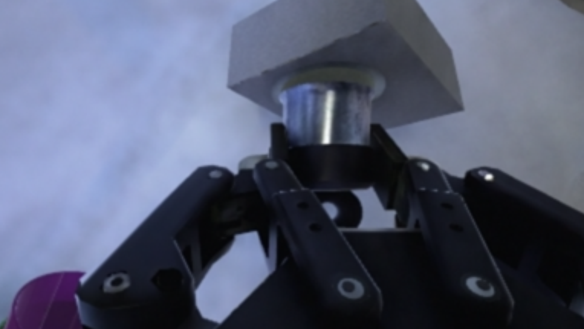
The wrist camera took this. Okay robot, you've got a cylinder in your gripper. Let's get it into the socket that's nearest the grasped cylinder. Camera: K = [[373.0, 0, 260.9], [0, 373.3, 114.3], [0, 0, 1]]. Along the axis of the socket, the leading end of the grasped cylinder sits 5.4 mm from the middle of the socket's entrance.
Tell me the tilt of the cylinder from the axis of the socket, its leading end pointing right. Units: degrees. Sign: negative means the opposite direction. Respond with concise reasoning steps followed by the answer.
Leading end at [326, 96]
30 mm back along its center line: [327, 162]
If it were straight, that would be at [328, 159]
The difference has a component of 1.8 px left
At about 2.4 px/mm, that's 1.8 / 2.4 = 0.8 mm
Its back end leans asin(0.8 / 30) = 2° that way, so its leading end points right
Answer: 2
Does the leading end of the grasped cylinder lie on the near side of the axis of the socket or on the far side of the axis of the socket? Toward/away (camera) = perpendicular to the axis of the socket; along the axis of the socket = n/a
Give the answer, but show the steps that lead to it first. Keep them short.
Leading end at [326, 96], socket at [326, 91]
Gap along the axis ≈ 5.4 mm
Pushed straight in, it lands at [325, 85]
Its miss has a component of 6.4 px to the near side
Scale that way ≈ 1.06 px/mm
Offset = 6.4 / 1.06 = 6.0 mm
Answer: Near side
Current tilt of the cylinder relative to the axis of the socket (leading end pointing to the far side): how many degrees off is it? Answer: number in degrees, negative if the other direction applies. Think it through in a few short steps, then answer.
Leading end at [326, 96]
30 mm back along its center line: [327, 162]
If it were straight, that would be at [328, 159]
The difference has a component of 4.4 px to the far side
At about 0.75 px/mm, that's 4.4 / 0.75 = 5.9 mm
Its back end leans asin(5.9 / 30) = 11° that way, so its leading end points to the near side
Answer: -11
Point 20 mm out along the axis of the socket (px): [328, 131]
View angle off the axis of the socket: 61°
